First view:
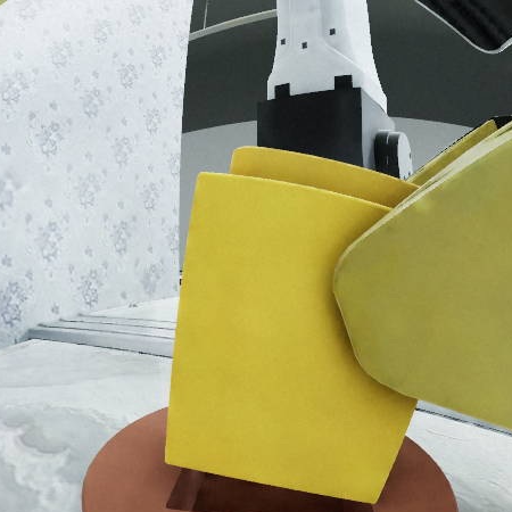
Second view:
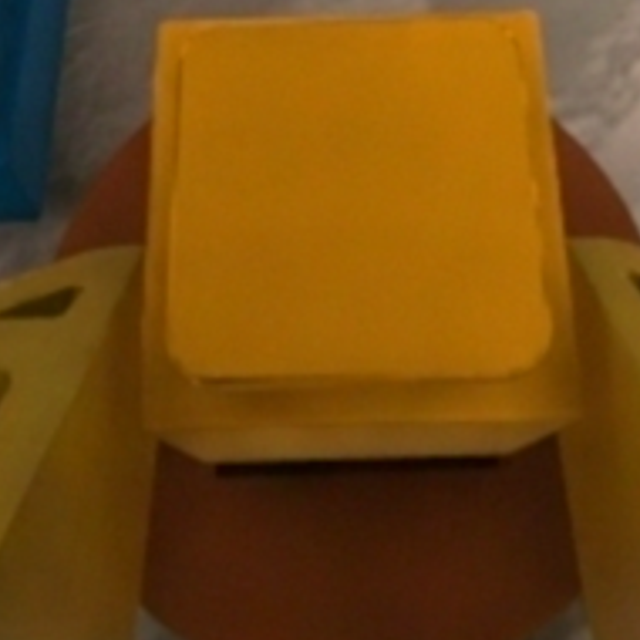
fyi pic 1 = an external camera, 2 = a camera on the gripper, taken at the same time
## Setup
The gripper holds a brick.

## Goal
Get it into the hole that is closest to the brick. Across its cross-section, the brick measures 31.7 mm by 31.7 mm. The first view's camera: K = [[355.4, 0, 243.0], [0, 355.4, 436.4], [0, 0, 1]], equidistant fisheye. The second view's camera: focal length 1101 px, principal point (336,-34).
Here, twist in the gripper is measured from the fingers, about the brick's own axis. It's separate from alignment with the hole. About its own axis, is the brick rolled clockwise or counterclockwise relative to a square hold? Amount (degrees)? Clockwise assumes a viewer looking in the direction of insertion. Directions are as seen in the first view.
0.6 degrees counterclockwise
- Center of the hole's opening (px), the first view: (274,461)
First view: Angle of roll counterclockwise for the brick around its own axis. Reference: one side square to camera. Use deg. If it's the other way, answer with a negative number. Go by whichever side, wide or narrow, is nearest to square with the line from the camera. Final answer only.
4.4
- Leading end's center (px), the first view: (276,434)
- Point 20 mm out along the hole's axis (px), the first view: (283,356)
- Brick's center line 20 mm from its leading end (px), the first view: (301,325)
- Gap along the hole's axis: 5.6 mm
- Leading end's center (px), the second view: (352,296)
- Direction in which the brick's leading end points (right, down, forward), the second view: [0.01, 0.46, 0.89]
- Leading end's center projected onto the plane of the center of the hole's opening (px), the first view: (273,460)
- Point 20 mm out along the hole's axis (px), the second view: (350,250)
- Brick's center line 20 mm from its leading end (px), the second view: (353,255)
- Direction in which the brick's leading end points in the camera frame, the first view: [-0.16, 0.86, 0.48]
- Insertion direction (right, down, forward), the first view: [-0.03, 0.88, 0.47]
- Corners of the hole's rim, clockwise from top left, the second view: (210,182), (481,173), (515,466), (199,478)
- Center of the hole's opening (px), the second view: (351,314)
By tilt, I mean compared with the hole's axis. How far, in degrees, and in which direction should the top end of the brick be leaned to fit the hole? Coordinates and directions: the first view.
7.5° to the left
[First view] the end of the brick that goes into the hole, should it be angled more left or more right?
right
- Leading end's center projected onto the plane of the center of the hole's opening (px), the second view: (352,312)
